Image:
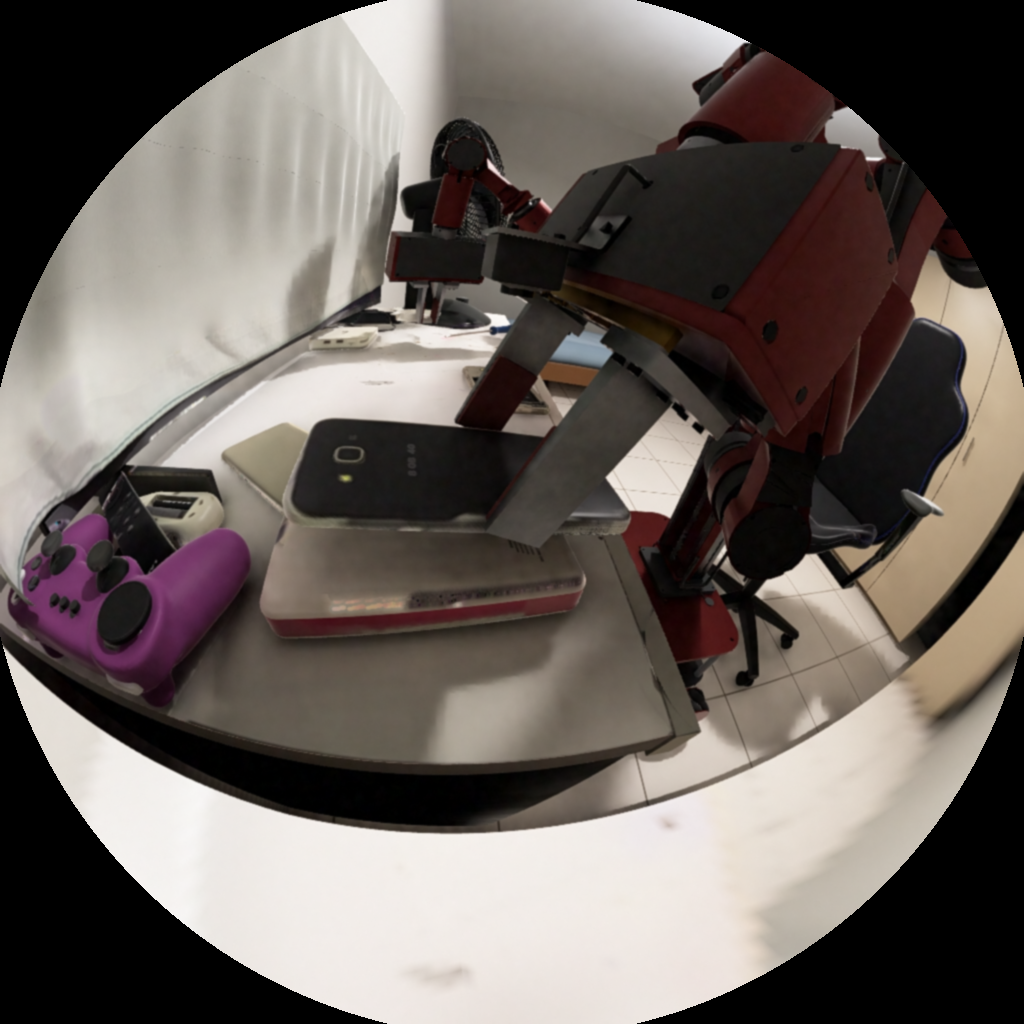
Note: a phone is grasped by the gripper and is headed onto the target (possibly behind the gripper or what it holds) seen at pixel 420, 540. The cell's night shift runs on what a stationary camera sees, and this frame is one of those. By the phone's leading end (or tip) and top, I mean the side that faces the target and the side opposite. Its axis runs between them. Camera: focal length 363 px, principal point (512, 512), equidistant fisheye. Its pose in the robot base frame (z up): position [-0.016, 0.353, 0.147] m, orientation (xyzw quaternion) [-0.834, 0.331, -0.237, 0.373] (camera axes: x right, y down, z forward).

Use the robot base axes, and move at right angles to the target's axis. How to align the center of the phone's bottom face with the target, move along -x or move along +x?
-x

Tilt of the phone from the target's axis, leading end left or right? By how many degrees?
left, 6.2°

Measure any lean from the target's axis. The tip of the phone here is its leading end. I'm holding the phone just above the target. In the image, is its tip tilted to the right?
No

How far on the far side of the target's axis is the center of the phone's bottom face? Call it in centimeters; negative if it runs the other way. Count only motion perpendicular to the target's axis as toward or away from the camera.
0.65

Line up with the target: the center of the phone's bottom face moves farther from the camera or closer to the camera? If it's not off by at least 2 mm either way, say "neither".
closer

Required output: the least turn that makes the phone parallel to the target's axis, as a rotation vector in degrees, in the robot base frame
[-5, -4, 0]

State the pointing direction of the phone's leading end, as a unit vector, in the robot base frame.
[-0.08, 0.08, -0.99]

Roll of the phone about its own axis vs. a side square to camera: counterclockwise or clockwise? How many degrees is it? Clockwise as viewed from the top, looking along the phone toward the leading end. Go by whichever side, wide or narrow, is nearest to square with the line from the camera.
counterclockwise, 15.0°

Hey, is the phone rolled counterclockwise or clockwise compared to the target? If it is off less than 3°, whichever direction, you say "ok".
ok

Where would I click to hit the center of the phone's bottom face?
(462, 478)

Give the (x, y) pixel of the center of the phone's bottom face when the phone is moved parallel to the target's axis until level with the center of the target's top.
(458, 532)

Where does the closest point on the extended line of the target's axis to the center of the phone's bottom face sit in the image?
(419, 485)
